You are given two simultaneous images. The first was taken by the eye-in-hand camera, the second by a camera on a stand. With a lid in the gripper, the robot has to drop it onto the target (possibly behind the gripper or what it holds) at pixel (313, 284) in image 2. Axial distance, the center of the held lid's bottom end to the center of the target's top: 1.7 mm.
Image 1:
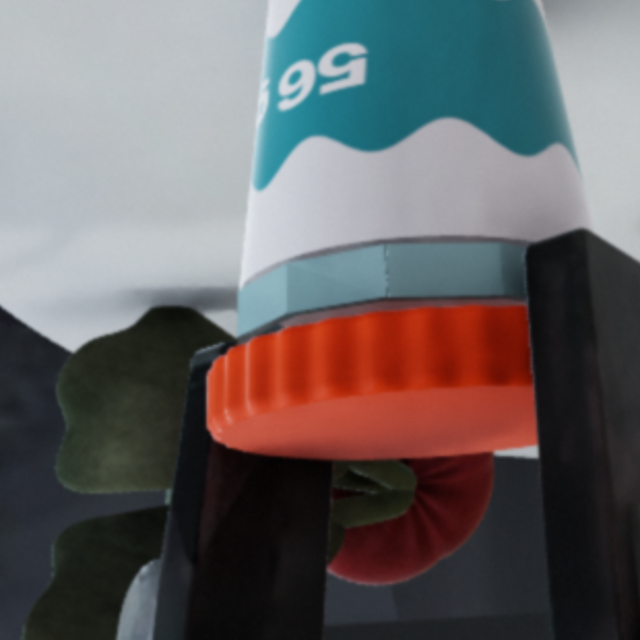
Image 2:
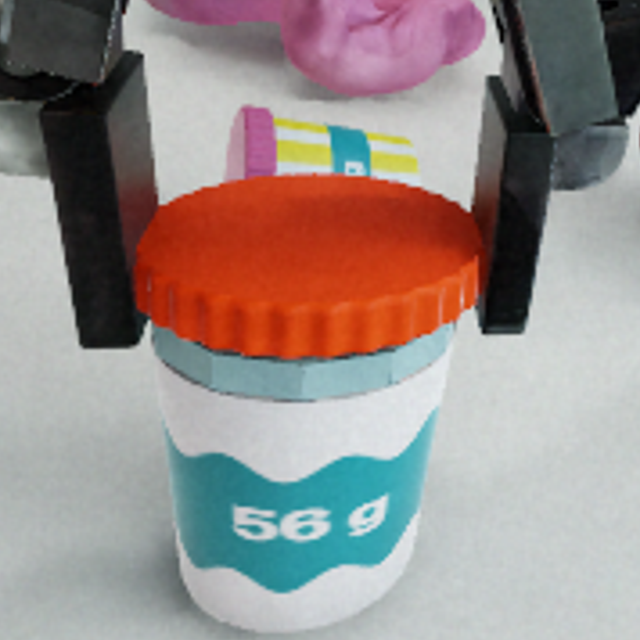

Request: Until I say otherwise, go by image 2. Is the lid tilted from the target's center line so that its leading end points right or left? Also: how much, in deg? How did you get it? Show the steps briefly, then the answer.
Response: Leading end at [320, 273]
10 mm back along its center line: [321, 214]
If it were straight, that would be at [322, 215]
The difference has a component of 1.7 px left
At about 6.91 px/mm, that's 1.7 / 6.91 = 0.2 mm
Its rear end leans asin(0.2 / 10) = 1° that way, so its leading end points right
=> 1 degree right

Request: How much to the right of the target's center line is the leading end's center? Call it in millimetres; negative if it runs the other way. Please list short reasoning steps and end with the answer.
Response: Leading end at [320, 273], target at [313, 284]
Gap along the axis ≈ 1.7 mm
Pushed straight on, it lands at [319, 282]
Its miss has a component of 5.8 px right
Scale that way ≈ 6.75 px/mm
Offset = 5.8 / 6.75 = 0.9 mm
=> +0.9

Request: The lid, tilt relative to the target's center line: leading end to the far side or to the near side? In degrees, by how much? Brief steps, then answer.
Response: Leading end at [320, 273]
10 mm back along its center line: [321, 214]
If it were straight, that would be at [322, 215]
The difference has a component of 0.3 px to the far side
At about 2.55 px/mm, that's 0.3 / 2.55 = 0.1 mm
Its rear end leans asin(0.1 / 10) = 1° that way, so its leading end points to the near side
=> 1 degree to the near side

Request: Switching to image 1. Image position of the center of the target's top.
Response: [423, 346]

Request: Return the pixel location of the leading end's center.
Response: [422, 362]

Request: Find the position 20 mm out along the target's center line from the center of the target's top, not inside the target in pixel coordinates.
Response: [434, 525]

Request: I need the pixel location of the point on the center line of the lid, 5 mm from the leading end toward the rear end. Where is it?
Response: [426, 404]

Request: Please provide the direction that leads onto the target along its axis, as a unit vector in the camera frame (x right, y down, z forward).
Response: [-0.02, -0.89, 0.45]

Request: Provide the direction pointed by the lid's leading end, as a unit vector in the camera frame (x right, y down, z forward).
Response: [-0.05, -0.89, 0.46]

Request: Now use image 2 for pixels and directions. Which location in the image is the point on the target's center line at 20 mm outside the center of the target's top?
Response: [318, 165]

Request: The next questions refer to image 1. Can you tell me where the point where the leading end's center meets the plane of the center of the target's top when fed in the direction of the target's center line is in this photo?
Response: [421, 348]
